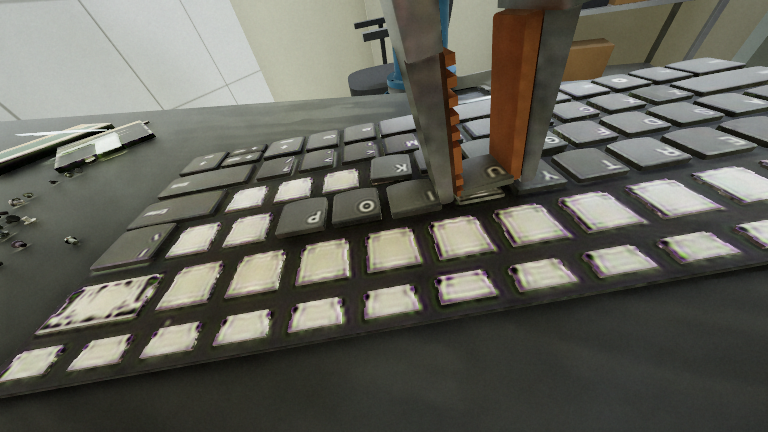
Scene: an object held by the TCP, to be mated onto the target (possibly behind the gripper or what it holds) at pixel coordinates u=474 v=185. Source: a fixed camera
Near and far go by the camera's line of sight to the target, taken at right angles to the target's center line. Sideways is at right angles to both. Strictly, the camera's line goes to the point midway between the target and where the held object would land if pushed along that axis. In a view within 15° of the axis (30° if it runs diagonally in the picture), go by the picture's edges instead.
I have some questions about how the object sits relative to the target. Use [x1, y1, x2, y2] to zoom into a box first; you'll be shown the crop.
[420, 130, 540, 250]
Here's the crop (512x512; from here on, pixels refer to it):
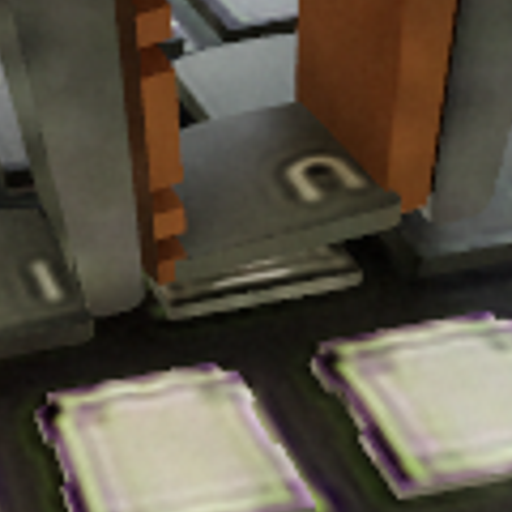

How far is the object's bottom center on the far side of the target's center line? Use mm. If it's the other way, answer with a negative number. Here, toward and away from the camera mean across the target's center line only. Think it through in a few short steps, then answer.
Bottom at (245, 193), target at (230, 235)
Gap along the axis ≈ 3.7 mm
Pushed straight on, it lands at (239, 234)
Its miss has a component of 1.8 px away from the camera
Scale that way ≈ 8.0 px/mm
Offset = 1.8 / 8.0 = 0.2 mm
So: 0.2

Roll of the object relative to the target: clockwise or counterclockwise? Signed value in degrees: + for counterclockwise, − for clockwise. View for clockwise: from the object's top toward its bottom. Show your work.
Across its bottom, its midline runs from (140, 222) to (352, 164)
Matched to the target, that would run from (142, 224) to (350, 162)
So it's rolled about 2° clockwise
So: -2

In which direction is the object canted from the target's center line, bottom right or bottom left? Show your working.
Bottom at (245, 193)
10 mm back along its center line: (243, 71)
If it were straight, that would be at (264, 68)
The difference has a component of 20.0 px left
At about 16.07 px/mm, that's 20.0 / 16.07 = 1.2 mm
Its top leans asin(1.2 / 10) = 7° that way, so its bottom points right
So: right

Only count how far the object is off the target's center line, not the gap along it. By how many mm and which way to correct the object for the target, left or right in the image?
0.6 mm left

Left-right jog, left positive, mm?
0.6 mm

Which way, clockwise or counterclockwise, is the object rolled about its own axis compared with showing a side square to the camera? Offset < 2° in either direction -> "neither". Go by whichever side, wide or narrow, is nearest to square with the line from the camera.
counterclockwise

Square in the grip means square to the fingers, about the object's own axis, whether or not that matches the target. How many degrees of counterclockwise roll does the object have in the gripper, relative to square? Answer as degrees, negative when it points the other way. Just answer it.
-1
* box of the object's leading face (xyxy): [113, 113, 403, 284]
